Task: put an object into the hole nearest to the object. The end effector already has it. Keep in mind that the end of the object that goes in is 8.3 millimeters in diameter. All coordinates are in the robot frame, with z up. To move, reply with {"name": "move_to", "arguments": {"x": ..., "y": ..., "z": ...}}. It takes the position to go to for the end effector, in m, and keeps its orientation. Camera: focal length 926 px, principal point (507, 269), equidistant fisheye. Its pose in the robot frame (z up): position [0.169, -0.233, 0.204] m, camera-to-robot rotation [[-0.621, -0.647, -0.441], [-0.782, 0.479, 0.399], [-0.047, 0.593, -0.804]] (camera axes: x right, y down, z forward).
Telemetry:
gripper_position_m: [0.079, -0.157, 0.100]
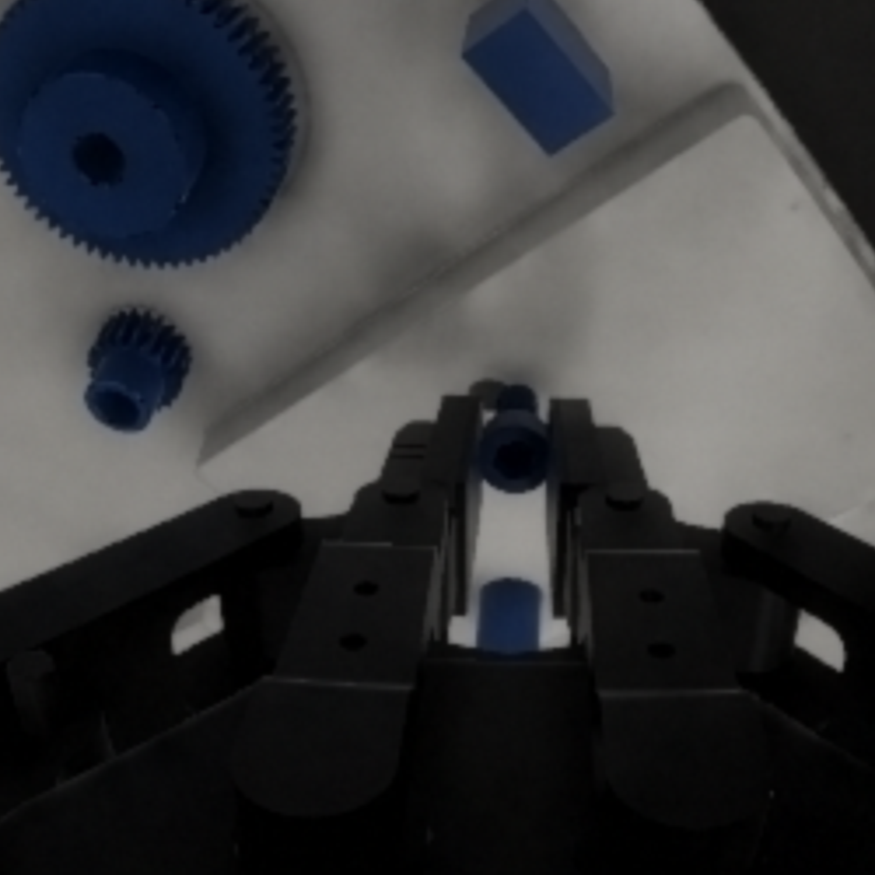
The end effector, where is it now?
[0.079, -0.157, 0.100]
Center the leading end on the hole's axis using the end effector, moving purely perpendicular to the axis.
{"name": "move_to", "arguments": {"x": 0.081, "y": -0.151, "z": 0.100}}
